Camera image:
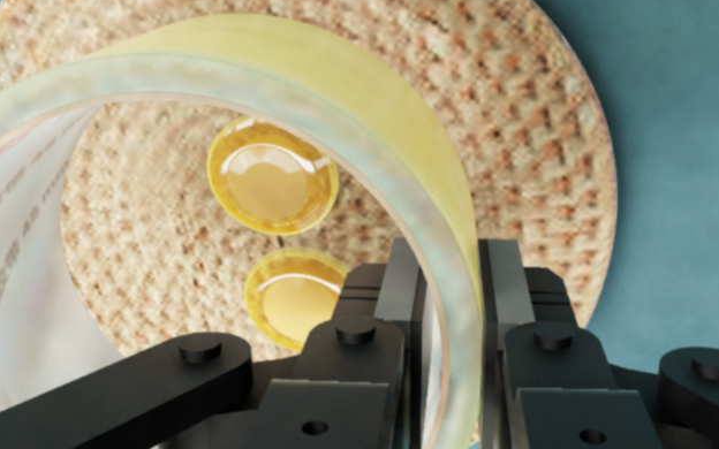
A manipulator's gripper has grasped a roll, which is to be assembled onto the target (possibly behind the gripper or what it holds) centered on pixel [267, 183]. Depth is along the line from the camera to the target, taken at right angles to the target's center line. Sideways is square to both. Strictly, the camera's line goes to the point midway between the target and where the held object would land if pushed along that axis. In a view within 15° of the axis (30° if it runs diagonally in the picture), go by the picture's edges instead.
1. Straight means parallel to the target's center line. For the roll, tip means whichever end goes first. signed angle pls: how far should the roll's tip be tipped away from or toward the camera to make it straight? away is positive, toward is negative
-14°
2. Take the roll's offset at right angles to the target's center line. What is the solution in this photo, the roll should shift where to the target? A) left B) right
A
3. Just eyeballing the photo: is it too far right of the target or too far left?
It's too far right.
